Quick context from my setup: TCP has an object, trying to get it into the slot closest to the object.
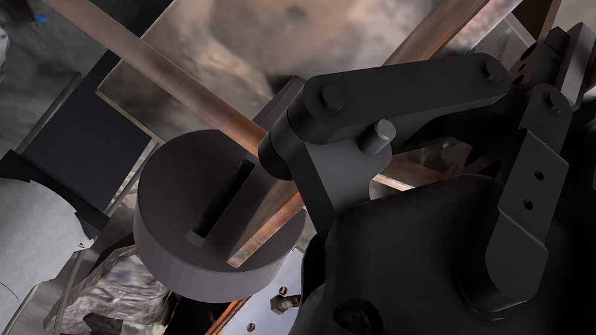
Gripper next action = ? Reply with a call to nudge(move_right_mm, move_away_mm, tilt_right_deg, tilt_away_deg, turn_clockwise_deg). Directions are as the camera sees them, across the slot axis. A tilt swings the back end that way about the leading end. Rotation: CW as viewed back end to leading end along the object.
nudge(-18.2, 13.3, -11, 1, 1)

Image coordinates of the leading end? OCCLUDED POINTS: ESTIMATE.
[254, 225]

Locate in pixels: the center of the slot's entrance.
[225, 195]

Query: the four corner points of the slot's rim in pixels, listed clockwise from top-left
[243, 157], [256, 164], [204, 238], [190, 230]

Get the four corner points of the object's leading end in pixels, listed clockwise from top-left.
[272, 185], [282, 192], [235, 270], [224, 262]

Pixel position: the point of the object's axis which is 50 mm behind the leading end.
[302, 174]

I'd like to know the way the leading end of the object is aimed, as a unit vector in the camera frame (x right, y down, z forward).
[-0.43, 0.48, 0.76]

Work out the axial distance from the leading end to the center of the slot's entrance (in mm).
5.7 mm

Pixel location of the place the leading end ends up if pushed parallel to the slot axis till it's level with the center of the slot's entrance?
[252, 231]

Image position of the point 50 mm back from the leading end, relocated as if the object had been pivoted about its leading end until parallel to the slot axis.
[282, 163]
